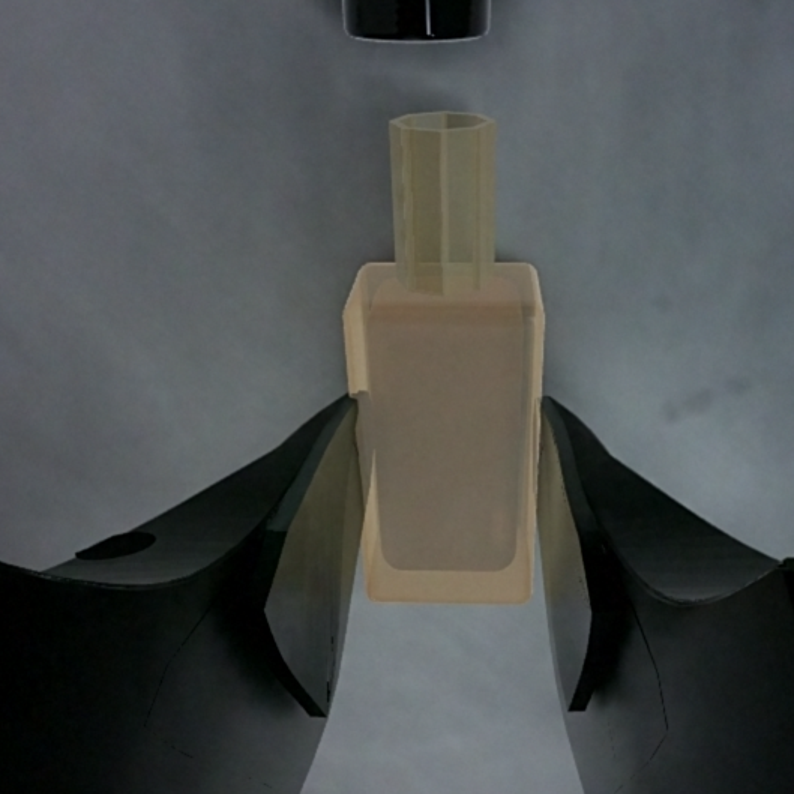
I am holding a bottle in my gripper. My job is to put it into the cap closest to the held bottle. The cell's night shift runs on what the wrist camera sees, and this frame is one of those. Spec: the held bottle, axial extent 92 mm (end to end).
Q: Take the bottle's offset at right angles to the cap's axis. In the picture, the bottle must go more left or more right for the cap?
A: More left
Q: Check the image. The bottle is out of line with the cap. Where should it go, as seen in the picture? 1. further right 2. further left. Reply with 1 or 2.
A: 2
